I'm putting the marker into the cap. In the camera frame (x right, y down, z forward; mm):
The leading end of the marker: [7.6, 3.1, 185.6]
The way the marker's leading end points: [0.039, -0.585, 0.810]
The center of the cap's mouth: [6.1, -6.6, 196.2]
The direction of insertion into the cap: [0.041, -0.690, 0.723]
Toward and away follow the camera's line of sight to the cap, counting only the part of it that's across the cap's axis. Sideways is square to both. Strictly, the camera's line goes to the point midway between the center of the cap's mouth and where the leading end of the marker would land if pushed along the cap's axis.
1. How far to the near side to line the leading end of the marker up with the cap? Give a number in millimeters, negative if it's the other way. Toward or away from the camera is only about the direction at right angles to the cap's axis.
0
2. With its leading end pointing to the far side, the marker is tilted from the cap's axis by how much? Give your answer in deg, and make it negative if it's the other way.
+8
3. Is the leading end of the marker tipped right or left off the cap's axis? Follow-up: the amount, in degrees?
0 deg
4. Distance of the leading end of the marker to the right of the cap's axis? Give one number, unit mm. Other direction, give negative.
+2
